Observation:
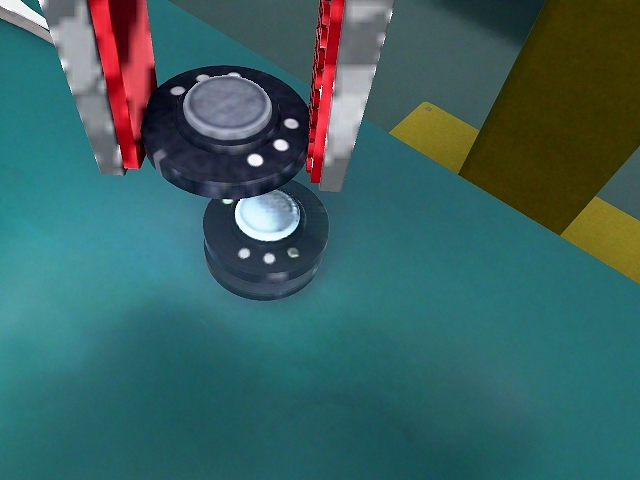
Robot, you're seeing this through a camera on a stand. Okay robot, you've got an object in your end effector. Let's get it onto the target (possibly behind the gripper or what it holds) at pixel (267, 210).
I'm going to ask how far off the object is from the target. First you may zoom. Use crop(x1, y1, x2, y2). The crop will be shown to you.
crop(20, 60, 330, 370)
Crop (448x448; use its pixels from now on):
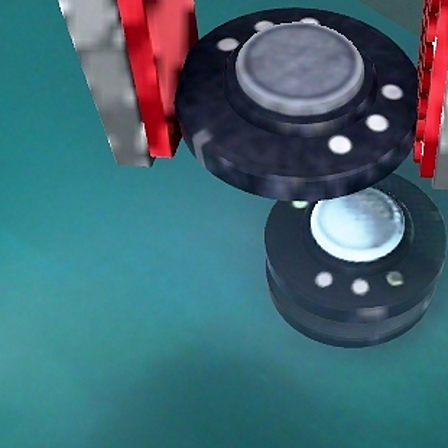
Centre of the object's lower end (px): x=302, y=110
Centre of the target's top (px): x=358, y=217
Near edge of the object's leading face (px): x=299, y=204
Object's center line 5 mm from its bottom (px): x=301, y=85
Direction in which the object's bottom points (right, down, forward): [-0.13, 0.55, 0.83]
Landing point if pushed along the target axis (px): x=308, y=230
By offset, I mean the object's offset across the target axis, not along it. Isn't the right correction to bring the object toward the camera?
No
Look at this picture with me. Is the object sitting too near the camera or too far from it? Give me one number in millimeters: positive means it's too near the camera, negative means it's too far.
+3.2 mm
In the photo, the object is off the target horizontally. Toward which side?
The left side
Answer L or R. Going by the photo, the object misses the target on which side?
L
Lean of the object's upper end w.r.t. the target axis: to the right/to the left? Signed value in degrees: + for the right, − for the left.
0
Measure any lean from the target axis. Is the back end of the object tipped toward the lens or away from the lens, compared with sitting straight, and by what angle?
Toward the lens, 2°
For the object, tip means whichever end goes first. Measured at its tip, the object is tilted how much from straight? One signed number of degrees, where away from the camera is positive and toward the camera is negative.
+2°
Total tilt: 2°
